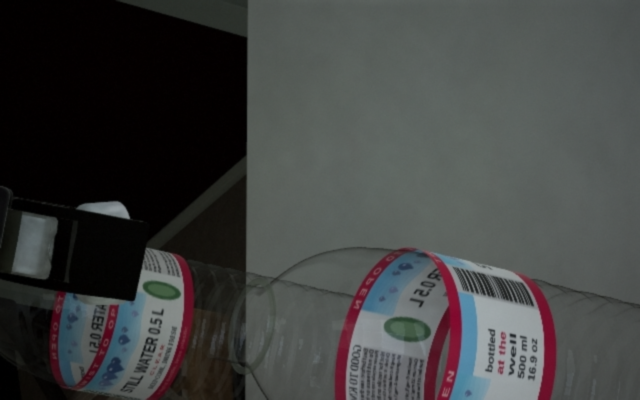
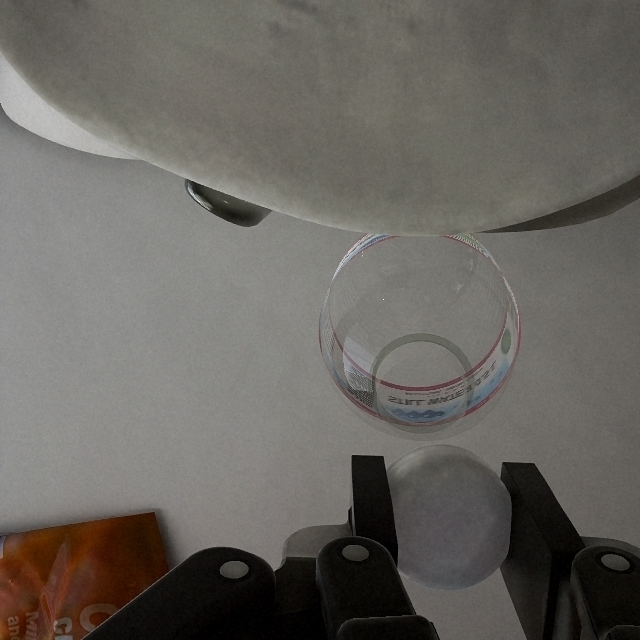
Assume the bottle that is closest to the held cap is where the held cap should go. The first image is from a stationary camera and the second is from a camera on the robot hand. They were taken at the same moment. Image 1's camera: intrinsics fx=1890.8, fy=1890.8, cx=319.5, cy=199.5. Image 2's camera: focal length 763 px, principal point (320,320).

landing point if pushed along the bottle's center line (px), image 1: (222,274)
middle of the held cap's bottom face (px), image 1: (121,252)
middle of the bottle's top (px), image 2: (421,399)

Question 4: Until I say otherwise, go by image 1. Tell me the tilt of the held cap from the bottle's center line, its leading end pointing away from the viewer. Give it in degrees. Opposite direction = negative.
-5

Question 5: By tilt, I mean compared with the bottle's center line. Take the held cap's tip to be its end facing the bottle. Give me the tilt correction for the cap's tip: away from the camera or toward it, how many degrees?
Away from the camera, 5°
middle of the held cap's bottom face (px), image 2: (439,509)

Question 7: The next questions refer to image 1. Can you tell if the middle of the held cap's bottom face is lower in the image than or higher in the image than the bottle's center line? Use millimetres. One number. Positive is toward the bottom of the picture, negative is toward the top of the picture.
-13

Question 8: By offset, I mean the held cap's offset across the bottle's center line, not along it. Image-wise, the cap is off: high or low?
High

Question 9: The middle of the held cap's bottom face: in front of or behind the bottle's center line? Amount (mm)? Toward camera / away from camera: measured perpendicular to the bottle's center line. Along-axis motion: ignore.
4 mm behind

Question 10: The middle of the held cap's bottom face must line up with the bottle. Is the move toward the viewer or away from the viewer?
toward
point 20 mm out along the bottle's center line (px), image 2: (423,432)
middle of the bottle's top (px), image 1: (217,319)
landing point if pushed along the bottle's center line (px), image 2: (434,446)

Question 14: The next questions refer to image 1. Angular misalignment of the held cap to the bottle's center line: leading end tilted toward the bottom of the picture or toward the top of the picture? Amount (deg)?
14 degrees up
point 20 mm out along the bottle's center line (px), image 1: (153,306)
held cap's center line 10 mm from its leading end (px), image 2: (446,522)

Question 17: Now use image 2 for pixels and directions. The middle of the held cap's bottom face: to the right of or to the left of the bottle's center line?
right
